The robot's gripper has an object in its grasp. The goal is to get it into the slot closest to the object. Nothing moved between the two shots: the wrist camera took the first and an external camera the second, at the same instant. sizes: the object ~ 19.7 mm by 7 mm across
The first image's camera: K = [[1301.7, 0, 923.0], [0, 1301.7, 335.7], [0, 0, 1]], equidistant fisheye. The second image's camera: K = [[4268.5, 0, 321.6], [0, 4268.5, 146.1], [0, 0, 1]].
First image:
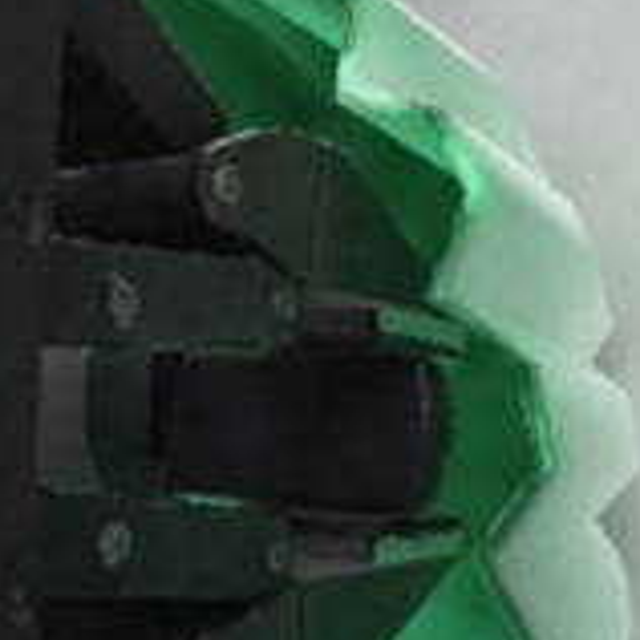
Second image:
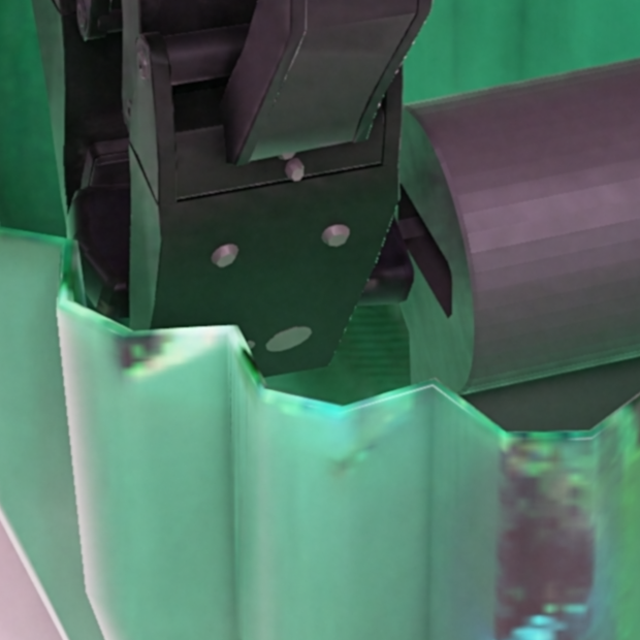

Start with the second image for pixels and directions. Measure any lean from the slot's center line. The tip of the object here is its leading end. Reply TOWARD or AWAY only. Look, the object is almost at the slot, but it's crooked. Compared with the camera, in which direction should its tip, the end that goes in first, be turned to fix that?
TOWARD
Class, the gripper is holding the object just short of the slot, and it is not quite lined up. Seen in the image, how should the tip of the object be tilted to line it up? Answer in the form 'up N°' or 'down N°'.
up 8°
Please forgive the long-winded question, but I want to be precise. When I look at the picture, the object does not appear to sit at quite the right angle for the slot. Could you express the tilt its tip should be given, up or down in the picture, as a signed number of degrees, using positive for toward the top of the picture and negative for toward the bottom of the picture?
+8°
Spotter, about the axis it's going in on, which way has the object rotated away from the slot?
Clockwise
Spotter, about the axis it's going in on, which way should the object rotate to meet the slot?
Counterclockwise
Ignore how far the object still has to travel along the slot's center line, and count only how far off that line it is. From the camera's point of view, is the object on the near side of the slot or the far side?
The far side.
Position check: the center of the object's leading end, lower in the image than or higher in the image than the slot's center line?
higher
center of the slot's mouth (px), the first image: (170, 391)
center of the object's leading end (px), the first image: (184, 425)
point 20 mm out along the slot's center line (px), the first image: (289, 397)
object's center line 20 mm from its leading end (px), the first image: (288, 431)
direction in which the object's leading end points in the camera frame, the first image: [-0.97, 0.00, 0.24]
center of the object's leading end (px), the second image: (395, 237)
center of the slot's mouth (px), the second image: (424, 250)
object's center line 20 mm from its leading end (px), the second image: (255, 244)
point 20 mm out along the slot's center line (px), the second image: (281, 280)
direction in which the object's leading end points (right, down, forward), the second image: [0.93, -0.04, 0.36]
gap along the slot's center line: 2.5 mm
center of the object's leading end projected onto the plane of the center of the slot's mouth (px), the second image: (413, 234)
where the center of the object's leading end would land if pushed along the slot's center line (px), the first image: (170, 424)
